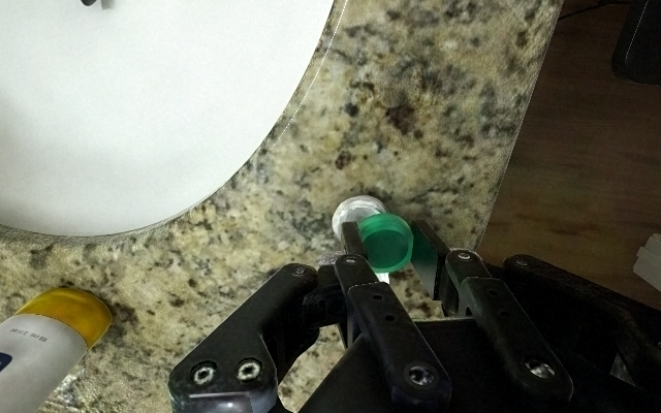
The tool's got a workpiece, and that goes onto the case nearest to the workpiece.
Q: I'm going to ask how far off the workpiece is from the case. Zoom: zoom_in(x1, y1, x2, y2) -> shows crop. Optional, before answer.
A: zoom_in(310, 150, 470, 310)
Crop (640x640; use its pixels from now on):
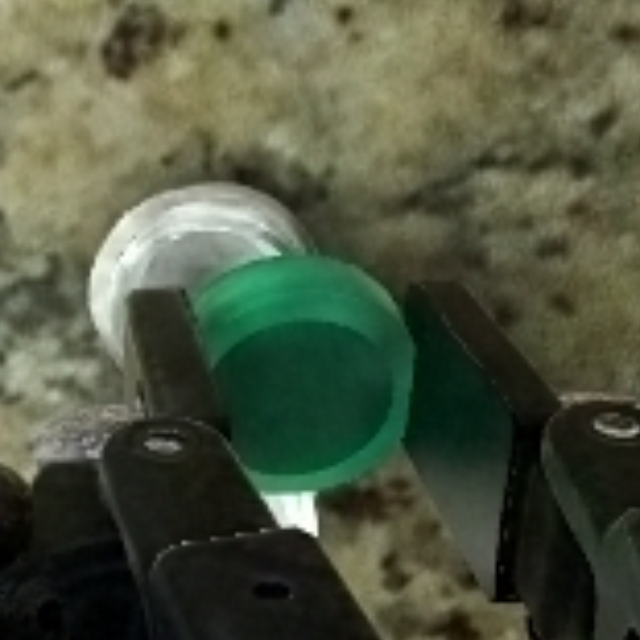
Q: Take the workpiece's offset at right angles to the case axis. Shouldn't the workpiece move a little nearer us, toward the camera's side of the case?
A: Yes
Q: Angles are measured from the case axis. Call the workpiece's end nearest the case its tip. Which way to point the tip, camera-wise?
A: Away from the camera.
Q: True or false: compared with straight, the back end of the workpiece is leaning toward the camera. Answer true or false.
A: false
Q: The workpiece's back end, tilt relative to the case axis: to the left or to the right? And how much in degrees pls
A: right, 3.3 degrees
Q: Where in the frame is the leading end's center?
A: [283, 356]
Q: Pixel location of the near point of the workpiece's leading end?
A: [268, 255]
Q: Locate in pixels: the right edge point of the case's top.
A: [314, 297]
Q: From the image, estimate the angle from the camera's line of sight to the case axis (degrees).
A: 26.5 degrees
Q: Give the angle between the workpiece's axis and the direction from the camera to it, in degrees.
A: 37.2 degrees
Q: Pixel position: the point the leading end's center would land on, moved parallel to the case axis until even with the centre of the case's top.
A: [277, 330]
